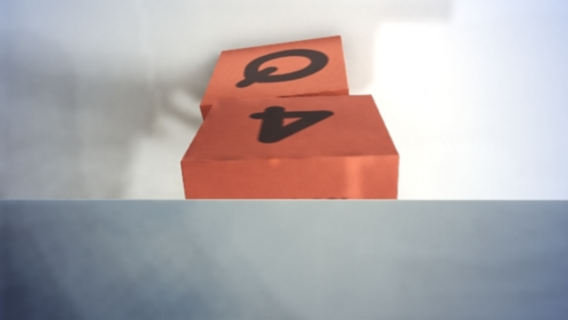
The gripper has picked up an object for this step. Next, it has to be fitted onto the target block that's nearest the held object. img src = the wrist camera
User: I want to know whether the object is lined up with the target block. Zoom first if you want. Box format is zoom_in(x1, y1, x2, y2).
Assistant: zoom_in(120, 10, 430, 320)
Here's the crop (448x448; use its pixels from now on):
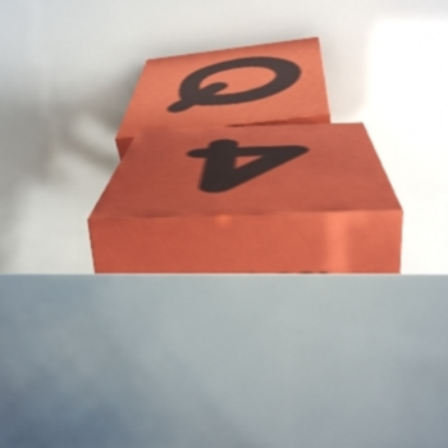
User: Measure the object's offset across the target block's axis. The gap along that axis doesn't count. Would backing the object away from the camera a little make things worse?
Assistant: No
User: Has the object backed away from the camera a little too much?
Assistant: No
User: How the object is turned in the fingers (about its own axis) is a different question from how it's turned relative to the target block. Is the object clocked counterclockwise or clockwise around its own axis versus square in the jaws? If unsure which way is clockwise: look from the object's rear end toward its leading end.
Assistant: Counterclockwise
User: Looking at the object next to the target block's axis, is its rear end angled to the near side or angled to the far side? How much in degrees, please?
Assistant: Near side, 10°
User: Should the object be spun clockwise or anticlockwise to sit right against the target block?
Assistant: anticlockwise
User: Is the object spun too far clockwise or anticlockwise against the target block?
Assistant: clockwise
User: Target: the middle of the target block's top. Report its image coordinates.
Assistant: (236, 216)
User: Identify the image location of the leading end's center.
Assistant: (253, 229)
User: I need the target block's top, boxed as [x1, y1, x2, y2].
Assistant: [112, 111, 347, 304]
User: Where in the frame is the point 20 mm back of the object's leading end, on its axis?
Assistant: (252, 268)
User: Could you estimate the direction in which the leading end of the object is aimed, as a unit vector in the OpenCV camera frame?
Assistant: [0.04, -0.39, 0.92]
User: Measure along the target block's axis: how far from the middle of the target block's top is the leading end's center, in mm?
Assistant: 8.4 mm
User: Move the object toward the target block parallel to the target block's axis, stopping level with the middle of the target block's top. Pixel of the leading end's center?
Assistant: (254, 209)
